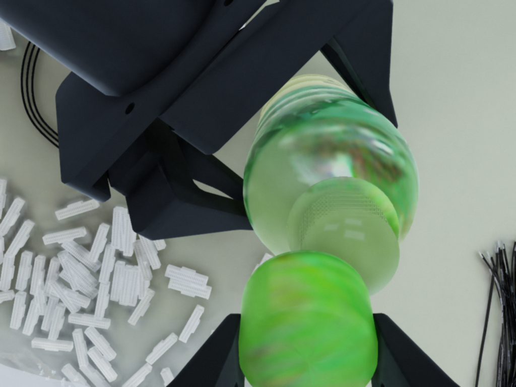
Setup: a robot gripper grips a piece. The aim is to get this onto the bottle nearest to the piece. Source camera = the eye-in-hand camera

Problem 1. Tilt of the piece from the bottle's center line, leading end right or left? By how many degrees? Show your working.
Leading end at (305, 301)
10 mm back along its center line: (306, 330)
If it were straight, that would be at (306, 323)
The difference has a component of 1.4 px left
At about 4.54 px/mm, that's 1.4 / 4.54 = 0.3 mm
Its tail end leans asin(0.3 / 10) = 2° that way, so its leading end points right
Final answer: right, 2°
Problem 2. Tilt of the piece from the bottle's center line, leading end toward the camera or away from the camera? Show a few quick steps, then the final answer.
If it were straight, the piece would be seen about 28° from end-on
It's seen about 40° from end-on
Its tail end leans 40 - 28 = 12° away from the camera, so its leading end points toward the camera
Final answer: toward
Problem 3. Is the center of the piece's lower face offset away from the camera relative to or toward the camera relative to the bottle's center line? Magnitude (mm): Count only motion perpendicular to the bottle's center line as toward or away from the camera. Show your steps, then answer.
Leading end at (305, 301), bottle at (350, 256)
Gap along the axis ≈ 7.2 mm
Pushed straight on, it lands at (304, 287)
Its miss has a component of 24.3 px away from the camera
Scale that way ≈ 3.69 px/mm
Offset = 24.3 / 3.69 = 6.6 mm
Final answer: away, 6.6 mm
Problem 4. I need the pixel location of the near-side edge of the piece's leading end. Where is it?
(294, 249)
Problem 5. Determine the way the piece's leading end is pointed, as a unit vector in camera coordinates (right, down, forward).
[0.05, -0.46, 0.88]
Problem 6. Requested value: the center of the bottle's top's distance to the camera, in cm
12.8 cm
